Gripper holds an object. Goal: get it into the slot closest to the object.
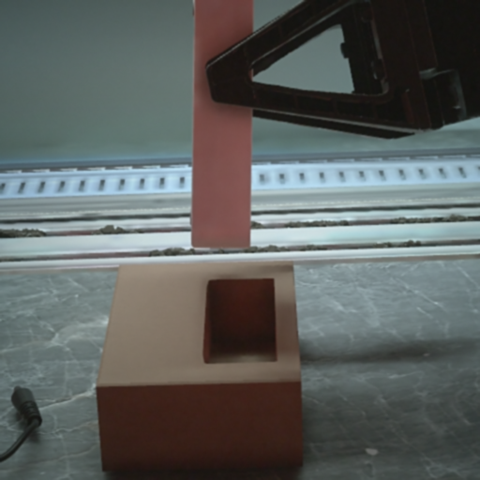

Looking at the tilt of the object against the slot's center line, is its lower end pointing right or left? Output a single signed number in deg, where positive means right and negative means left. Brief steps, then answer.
Lower end at (222, 248)
50 mm back along its center line: (224, 120)
If it were straight, that would be at (217, 126)
The difference has a component of 6.7 px right
At about 2.6 px/mm, that's 6.7 / 2.6 = 2.6 mm
Its top leans asin(2.6 / 50) = 3° that way, so its lower end points left
Final answer: -3

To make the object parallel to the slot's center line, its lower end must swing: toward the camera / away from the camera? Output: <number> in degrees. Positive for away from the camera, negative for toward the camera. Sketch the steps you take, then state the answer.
If it were straight, the object would be seen about 67° from end-on
It's seen about 90° from end-on
Its top leans 90 - 67 = 23° away from the camera, so its lower end points toward the camera
Final answer: 23

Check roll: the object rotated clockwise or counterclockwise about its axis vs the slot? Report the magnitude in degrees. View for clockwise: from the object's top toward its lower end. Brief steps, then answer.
Across its lower end, its midline runs from (193, 247) to (250, 248)
Matched to the slot, that would run from (193, 247) to (250, 248)
So it's rolled about 0°
Final answer: 0°

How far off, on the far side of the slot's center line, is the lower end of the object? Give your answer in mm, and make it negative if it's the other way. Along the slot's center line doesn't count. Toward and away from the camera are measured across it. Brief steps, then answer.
Lower end at (222, 248), slot at (240, 318)
Gap along the axis ≈ 24.3 mm
Pushed straight in, it lands at (224, 304)
Its miss has a component of 14.6 px away from the camera
Scale that way ≈ 1.1 px/mm
Offset = 14.6 / 1.1 = 13.3 mm
Final answer: 13.3
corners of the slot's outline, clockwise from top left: (207, 279), (274, 278), (277, 362), (202, 364)
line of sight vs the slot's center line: 64°
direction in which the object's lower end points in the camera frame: [-0.01, 1.00, 0.00]
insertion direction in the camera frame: [0.03, 0.92, 0.39]
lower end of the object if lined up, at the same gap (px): (238, 261)
